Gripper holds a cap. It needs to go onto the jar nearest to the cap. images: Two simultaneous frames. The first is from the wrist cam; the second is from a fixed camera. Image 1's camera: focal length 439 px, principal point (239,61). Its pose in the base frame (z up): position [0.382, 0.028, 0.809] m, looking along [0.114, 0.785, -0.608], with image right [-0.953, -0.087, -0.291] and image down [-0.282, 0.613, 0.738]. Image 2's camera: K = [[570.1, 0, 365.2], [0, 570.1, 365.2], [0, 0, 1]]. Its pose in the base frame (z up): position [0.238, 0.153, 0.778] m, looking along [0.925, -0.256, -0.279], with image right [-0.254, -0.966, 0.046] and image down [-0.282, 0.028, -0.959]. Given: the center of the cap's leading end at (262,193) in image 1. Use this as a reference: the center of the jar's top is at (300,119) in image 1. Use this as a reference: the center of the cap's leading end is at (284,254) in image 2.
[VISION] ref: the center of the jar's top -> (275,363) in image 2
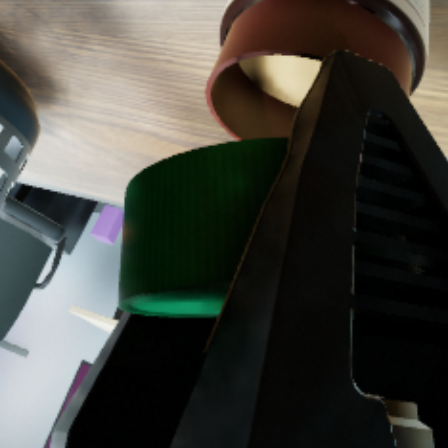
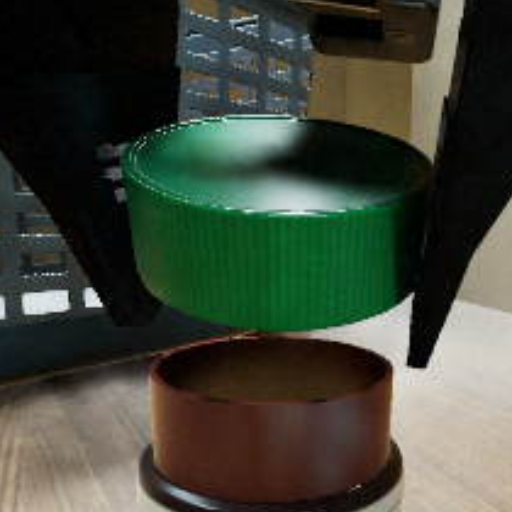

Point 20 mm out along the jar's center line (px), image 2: (275,283)
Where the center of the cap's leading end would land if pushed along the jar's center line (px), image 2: (283,358)
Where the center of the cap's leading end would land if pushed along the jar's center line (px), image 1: (286,110)
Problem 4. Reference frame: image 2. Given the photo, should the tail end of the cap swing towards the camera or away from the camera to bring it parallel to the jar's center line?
Away
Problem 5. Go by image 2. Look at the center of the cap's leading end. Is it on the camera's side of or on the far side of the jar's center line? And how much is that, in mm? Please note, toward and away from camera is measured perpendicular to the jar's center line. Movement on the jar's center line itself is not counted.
Far side, 5.0 mm
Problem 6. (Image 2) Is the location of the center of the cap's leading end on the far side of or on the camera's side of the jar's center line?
Far side
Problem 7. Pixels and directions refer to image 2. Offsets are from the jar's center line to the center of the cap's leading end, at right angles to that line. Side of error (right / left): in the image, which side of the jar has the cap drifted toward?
Right
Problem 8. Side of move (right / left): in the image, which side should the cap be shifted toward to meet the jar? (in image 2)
Left
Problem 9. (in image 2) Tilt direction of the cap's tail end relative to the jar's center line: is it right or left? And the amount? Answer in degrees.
Left, 1 degree
